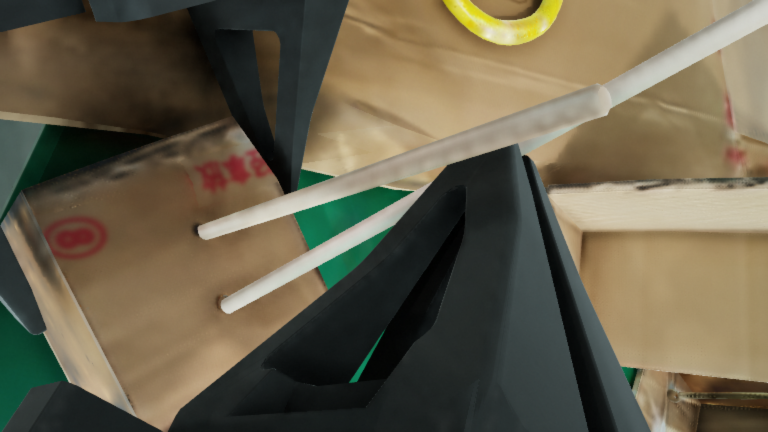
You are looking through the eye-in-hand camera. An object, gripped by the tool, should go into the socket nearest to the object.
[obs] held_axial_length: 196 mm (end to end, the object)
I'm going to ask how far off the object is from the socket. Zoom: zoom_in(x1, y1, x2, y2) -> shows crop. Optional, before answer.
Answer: zoom_in(190, 260, 290, 360)
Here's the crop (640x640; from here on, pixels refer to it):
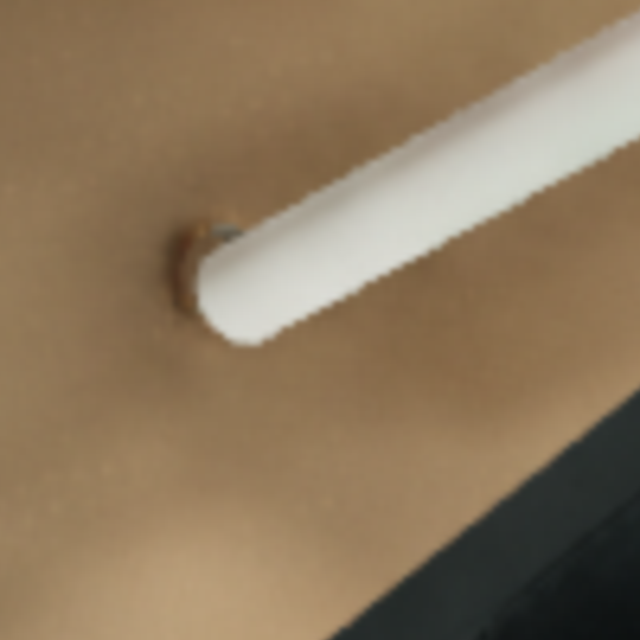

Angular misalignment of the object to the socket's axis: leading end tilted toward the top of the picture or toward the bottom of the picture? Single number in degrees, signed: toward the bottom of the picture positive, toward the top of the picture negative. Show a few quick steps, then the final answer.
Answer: Leading end at (230, 299)
20 mm back along its center line: (497, 152)
If it were straight, that would be at (414, 283)
The difference has a component of 124.6 px toward the top of the picture
At about 23.33 px/mm, that's 124.6 / 23.33 = 5.3 mm
Its rear end leans asin(5.3 / 20) = 15° that way, so its leading end points toward the bottom of the picture
=> 15

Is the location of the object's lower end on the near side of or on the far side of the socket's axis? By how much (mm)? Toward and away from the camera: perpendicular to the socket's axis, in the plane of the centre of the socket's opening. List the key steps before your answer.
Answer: Leading end at (230, 299), socket at (226, 273)
Gap along the axis ≈ 4.3 mm
Pushed straight in, it lands at (194, 302)
Its miss has a component of 33.3 px to the near side
Scale that way ≈ 20.2 px/mm
Offset = 33.3 / 20.2 = 1.6 mm
=> near side, 1.6 mm

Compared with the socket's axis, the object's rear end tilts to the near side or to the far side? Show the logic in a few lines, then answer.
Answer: Leading end at (230, 299)
20 mm back along its center line: (497, 152)
If it were straight, that would be at (414, 283)
The difference has a component of 105.0 px to the far side
At about 21.38 px/mm, that's 105.0 / 21.38 = 4.9 mm
Its rear end leans asin(4.9 / 20) = 14° that way, so its leading end points to the near side
=> far side

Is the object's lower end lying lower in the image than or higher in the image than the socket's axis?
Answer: lower

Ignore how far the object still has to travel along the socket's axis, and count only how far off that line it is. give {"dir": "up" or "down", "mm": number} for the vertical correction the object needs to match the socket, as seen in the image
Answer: {"dir": "up", "mm": 1.2}
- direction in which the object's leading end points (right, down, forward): [-0.72, 0.40, 0.56]
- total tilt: 21 degrees
